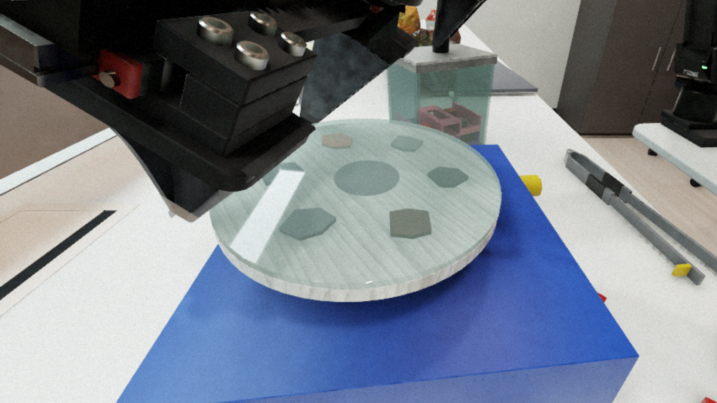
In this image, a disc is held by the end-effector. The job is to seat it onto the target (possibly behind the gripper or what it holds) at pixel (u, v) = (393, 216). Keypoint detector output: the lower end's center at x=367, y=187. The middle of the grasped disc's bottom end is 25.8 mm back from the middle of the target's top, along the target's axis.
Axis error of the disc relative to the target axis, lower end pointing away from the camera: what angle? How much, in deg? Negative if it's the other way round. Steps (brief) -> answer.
If it were straight, the disc would be seen about 57° from end-on
It's seen about 55° from end-on
Its top leans 57 - 55 = 2° closer to the camera, so its lower end points farther from the camera
=> 2

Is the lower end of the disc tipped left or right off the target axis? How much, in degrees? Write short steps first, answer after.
Lower end at x=367, y=187
10 mm back along its center line: x=367, y=169
If it were straight, that would be at x=365, y=169
The difference has a component of 1.2 px right
At about 2.21 px/mm, that's 1.2 / 2.21 = 0.5 mm
Its top leans asin(0.5 / 10) = 3° that way, so its lower end points left
=> left, 3 degrees

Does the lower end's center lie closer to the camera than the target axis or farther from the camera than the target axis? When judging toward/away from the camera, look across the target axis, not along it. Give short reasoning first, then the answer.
Lower end at x=367, y=187, target at x=393, y=216
Gap along the axis ≈ 25.8 mm
Pushed straight on, it lands at x=370, y=229
Its miss has a component of 10.7 px closer to the camera
Scale that way ≈ 1.22 px/mm
Offset = 10.7 / 1.22 = 8.8 mm
=> closer

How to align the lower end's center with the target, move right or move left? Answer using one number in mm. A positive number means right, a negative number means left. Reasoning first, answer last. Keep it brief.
Lower end at x=367, y=187, target at x=393, y=216
Gap along the axis ≈ 25.8 mm
Pushed straight on, it lands at x=370, y=229
Its miss has a component of 23.6 px left
Scale that way ≈ 1.92 px/mm
Offset = 23.6 / 1.92 = 12.3 mm
=> 12.3

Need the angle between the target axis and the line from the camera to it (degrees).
51 degrees

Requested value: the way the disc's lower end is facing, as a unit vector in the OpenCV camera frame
[-0.08, 0.86, 0.50]

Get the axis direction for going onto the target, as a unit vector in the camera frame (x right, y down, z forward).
[-0.03, 0.87, 0.49]

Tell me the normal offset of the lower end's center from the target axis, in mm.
15.1 mm
